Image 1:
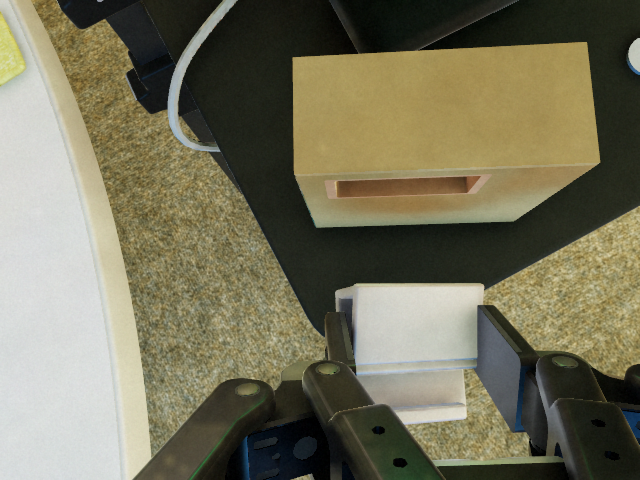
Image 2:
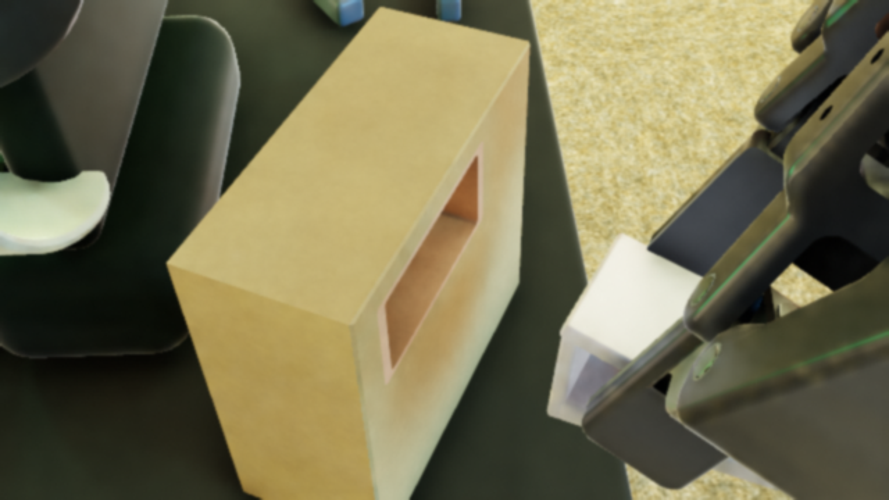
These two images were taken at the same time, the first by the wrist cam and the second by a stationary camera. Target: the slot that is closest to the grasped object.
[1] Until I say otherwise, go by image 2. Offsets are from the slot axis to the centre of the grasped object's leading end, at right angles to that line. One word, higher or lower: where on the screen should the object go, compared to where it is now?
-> higher
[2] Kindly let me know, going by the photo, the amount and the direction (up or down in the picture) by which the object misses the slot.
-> Down, 2.3 mm
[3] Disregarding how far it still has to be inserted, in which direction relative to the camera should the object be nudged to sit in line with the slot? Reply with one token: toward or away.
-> toward
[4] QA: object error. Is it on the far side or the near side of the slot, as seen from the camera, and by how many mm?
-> Far side, 3.2 mm
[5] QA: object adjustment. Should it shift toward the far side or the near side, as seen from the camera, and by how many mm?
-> Near side, 3.2 mm
